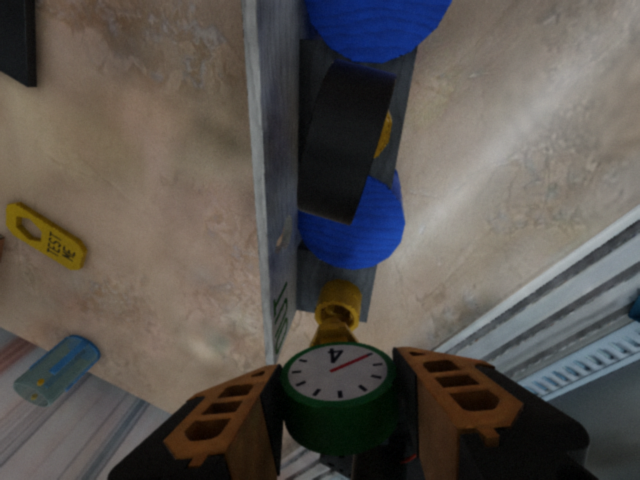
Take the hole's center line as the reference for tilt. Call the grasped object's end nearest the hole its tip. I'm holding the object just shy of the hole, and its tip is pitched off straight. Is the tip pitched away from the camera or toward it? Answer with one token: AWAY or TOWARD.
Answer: AWAY
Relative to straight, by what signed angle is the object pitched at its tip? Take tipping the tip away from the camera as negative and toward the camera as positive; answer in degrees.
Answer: -25°
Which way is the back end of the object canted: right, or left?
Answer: It's canted right.
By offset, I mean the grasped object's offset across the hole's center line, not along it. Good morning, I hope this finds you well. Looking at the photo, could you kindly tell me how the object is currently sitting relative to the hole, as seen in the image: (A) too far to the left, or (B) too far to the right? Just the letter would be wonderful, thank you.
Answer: A
